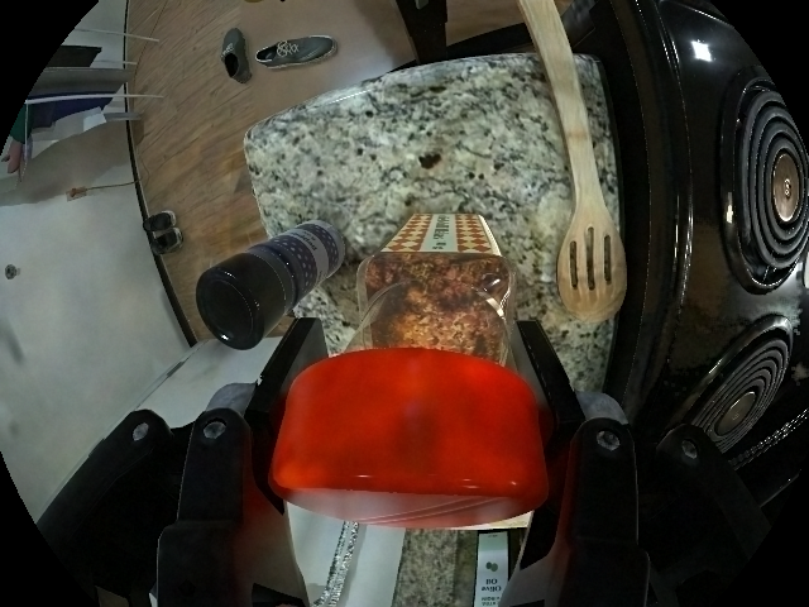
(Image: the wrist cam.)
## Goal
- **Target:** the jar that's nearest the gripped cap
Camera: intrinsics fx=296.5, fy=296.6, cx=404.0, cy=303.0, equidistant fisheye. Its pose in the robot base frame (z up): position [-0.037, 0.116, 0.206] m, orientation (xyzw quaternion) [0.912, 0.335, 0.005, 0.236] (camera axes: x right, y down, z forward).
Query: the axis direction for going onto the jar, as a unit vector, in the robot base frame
[0.00, 0.00, -1.00]

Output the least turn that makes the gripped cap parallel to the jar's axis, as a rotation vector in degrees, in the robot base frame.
[-9, -13, 0]

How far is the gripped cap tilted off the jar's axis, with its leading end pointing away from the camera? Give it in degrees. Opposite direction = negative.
-15

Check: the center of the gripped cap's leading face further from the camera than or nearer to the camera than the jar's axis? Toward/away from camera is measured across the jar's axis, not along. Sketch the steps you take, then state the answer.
Leading end at [411, 423], jar at [427, 393]
Gap along the axis ≈ 14.9 mm
Pushed straight on, it lands at [418, 382]
Its miss has a component of 8.9 px nearer to the camera
Scale that way ≈ 2.67 px/mm
Offset = 8.9 / 2.67 = 3.3 mm
So: Nearer
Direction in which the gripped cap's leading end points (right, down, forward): [0.06, -0.66, 0.75]
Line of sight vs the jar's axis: 43°
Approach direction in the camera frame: [0.15, -0.43, 0.89]
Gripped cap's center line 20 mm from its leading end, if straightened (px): [396, 499]
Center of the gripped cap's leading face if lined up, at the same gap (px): [421, 434]
